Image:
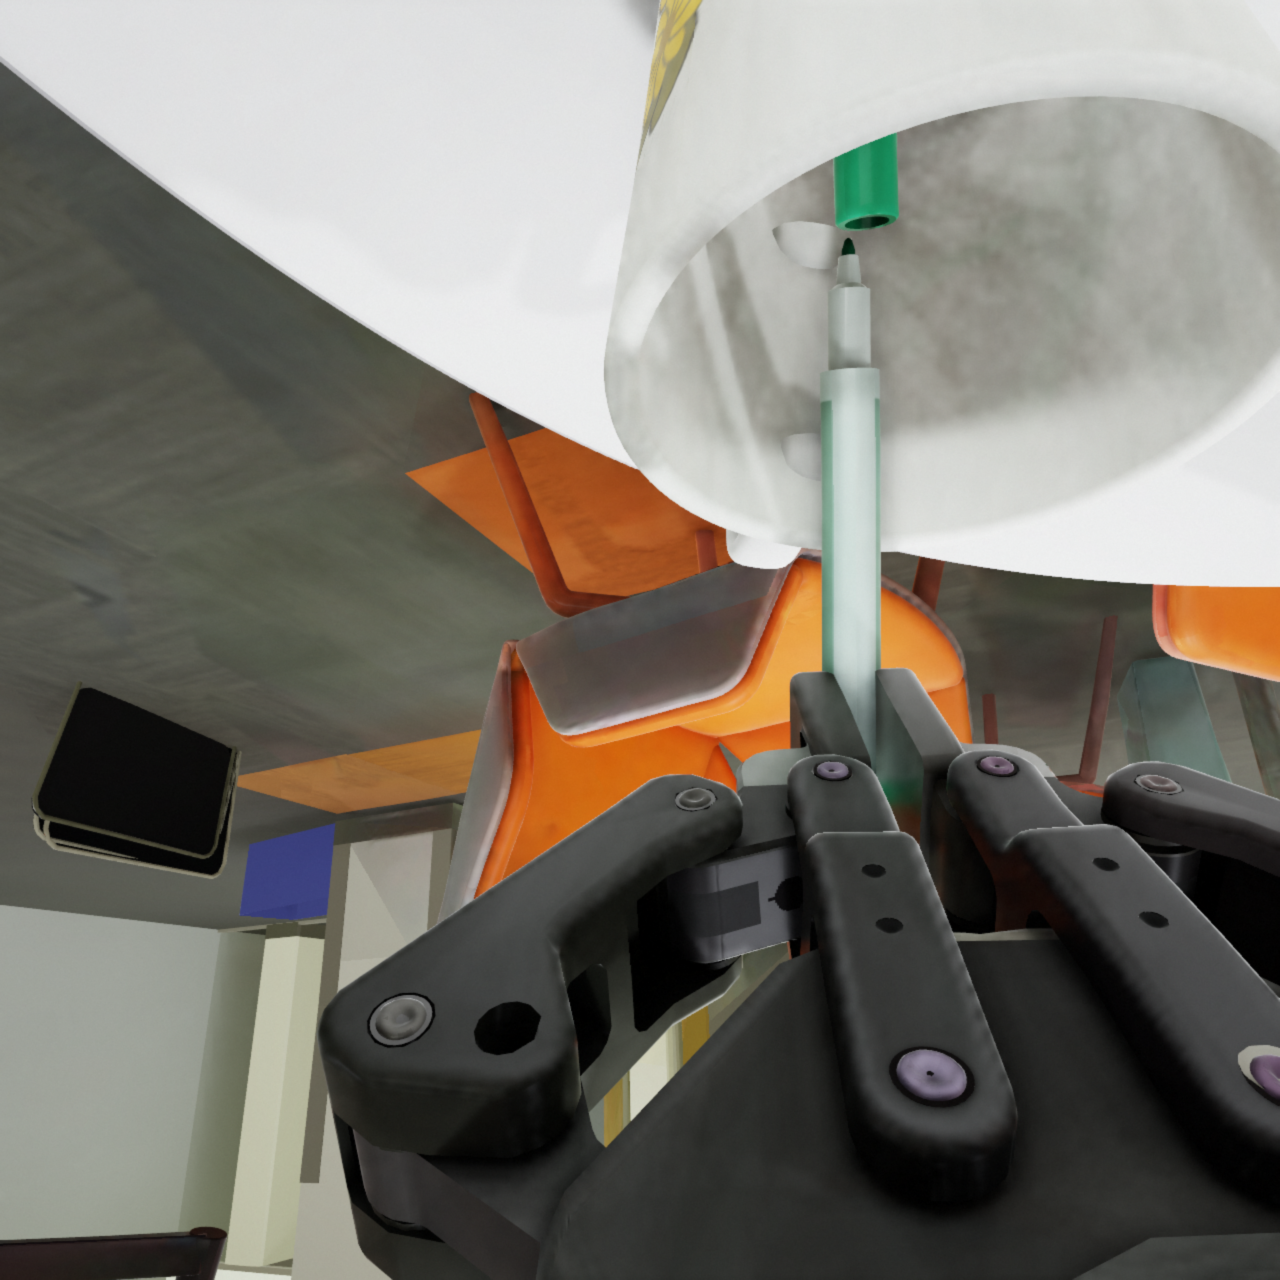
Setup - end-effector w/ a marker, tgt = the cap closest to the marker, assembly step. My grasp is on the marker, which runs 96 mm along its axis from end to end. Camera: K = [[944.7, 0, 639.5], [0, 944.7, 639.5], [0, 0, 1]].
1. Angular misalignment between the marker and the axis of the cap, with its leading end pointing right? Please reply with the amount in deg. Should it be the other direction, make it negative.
1

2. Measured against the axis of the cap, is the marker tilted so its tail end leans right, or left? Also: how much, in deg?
Left, 1°

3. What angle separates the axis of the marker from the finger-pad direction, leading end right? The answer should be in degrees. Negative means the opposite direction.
0
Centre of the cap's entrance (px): [866, 222]
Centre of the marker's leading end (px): [848, 237]
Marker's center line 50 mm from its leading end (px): [850, 541]
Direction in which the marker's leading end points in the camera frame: [-0.04, -0.99, -0.15]
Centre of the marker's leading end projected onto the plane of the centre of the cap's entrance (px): [847, 224]
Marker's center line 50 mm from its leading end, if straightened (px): [857, 540]
